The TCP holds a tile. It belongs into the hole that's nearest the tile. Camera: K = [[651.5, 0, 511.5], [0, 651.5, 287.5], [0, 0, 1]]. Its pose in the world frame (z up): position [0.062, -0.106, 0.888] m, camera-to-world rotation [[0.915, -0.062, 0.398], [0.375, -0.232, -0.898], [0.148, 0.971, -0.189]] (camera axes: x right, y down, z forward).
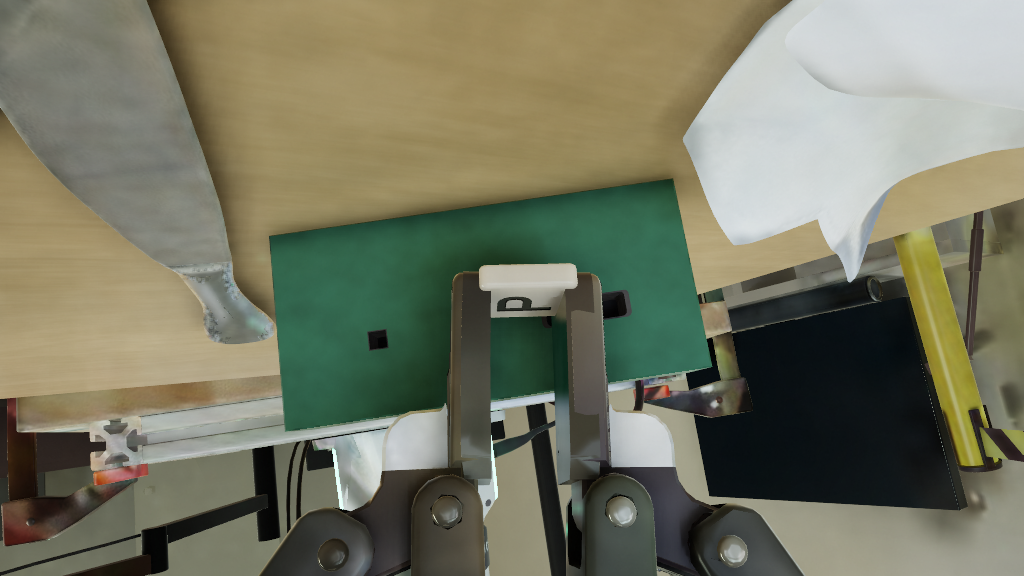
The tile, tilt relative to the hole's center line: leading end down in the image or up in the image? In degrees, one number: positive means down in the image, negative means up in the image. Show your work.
Leading end at (521, 307)
10 mm back along its center line: (525, 291)
If it were straight, that would be at (522, 299)
The difference has a component of 8.6 px up in the image
At about 4.88 px/mm, that's 8.6 / 4.88 = 1.8 mm
Its rear end leans asin(1.8 / 10) = 10° that way, so its leading end points down in the image
Answer: +10
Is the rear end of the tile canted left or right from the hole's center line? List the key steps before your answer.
Leading end at (521, 307)
10 mm back along its center line: (525, 291)
If it were straight, that would be at (522, 299)
The difference has a component of 2.8 px right
At about 4.96 px/mm, that's 2.8 / 4.96 = 0.6 mm
Its rear end leans asin(0.6 / 10) = 3° that way, so its leading end points left
Answer: right
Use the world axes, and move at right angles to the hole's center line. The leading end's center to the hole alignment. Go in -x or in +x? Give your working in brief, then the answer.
Move right ≈ 16.3 mm, along [0.92, 0.37, 0.15]
Move down in the image ≈ -3.2 mm, along [-0.14, -0.06, 0.99]
x: 16.3 × 0.92 + -3.2 × -0.14 = 15.4 mm
Answer: +x
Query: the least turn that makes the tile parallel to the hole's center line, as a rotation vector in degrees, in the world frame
[9, 4, 5]
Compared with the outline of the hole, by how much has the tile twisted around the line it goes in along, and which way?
Clockwise, 6°.
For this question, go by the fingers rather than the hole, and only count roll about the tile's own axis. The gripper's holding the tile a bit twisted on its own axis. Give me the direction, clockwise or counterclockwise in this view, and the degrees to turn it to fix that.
Clockwise, 2°
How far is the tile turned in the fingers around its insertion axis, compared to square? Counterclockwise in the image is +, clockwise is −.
2°
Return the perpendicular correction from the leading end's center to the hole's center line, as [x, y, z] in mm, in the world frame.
[15.4, 6.3, -0.7]
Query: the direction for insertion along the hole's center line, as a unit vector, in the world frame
[0.38, -0.93, 0.00]
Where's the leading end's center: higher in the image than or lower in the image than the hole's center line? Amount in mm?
lower, 3.2 mm
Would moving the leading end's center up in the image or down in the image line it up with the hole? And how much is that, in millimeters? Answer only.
up, 3.2 mm
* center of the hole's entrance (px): (585, 308)
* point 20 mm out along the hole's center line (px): (596, 294)
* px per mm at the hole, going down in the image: 4.0
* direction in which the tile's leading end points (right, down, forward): [-0.06, 0.36, 0.93]
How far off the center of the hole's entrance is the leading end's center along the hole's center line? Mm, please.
Can't tell exactly from nearly end-on: probably 14 to 31 mm. A look from the side would help.
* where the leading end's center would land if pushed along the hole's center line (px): (520, 321)
